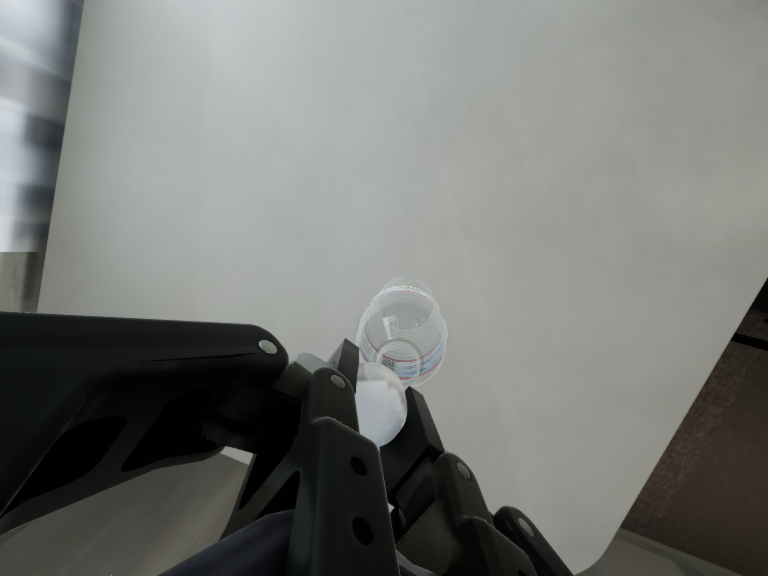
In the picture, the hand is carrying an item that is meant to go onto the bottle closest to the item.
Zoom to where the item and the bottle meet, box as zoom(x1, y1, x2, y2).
zoom(260, 300, 450, 490)
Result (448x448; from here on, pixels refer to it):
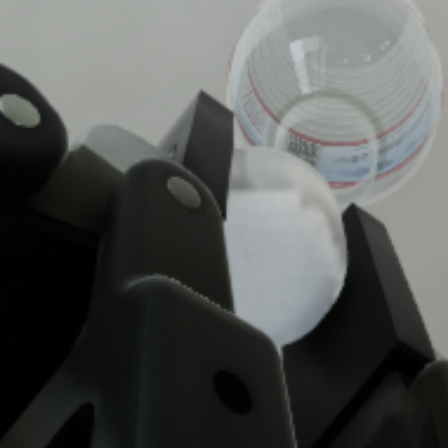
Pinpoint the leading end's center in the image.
(253, 229)
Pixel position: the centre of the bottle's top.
(323, 166)
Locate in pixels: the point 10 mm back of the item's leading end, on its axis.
(253, 264)
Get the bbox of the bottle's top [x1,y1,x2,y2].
[272, 116, 376, 215]
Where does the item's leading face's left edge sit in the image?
(165, 215)
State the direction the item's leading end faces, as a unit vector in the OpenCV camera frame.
[-0.06, -0.14, 0.99]
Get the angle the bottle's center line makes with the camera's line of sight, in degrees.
24°
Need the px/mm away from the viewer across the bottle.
4.4
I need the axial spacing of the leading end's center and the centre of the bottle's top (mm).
37 mm
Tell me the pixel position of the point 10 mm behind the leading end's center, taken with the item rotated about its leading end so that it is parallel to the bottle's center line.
(242, 264)
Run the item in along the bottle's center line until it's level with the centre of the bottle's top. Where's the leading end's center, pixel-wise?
(280, 140)
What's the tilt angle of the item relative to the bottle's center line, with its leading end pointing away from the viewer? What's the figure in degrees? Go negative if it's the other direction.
2
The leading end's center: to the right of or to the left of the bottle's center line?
Left
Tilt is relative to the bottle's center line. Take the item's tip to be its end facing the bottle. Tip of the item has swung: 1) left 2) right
1
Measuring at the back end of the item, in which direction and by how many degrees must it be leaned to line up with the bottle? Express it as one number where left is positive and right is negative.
+9°
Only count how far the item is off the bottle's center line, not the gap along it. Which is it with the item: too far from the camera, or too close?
Too close to the camera, 3 mm.
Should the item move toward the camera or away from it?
away
